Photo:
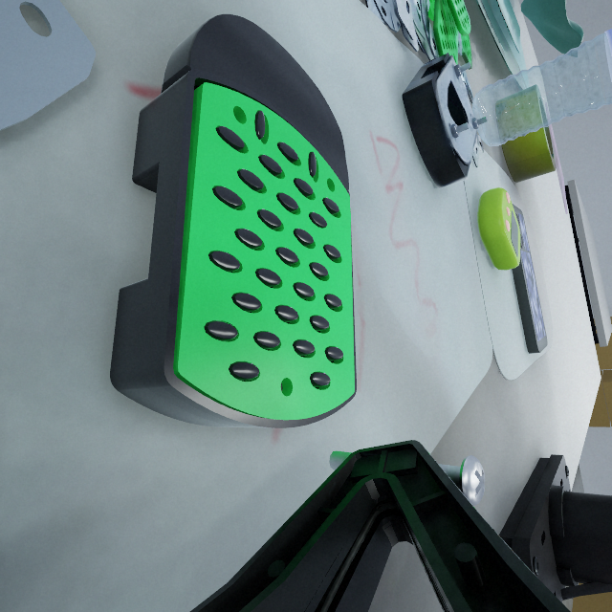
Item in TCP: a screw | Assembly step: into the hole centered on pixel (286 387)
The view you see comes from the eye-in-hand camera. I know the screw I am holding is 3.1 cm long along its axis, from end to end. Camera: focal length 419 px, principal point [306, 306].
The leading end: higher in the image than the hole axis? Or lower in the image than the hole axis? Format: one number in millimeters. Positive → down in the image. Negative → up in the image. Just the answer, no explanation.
15.8

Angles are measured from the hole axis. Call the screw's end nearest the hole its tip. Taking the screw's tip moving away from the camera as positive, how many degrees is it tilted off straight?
5°

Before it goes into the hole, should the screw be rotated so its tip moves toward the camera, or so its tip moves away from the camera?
It should be rotated so its tip moves toward the camera.

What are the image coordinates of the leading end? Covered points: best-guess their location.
[335, 460]

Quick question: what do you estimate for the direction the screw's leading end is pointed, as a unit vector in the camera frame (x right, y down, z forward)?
[-0.73, 0.13, 0.67]

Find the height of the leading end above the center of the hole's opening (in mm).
11.3 mm

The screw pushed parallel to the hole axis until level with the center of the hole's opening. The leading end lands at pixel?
[294, 457]
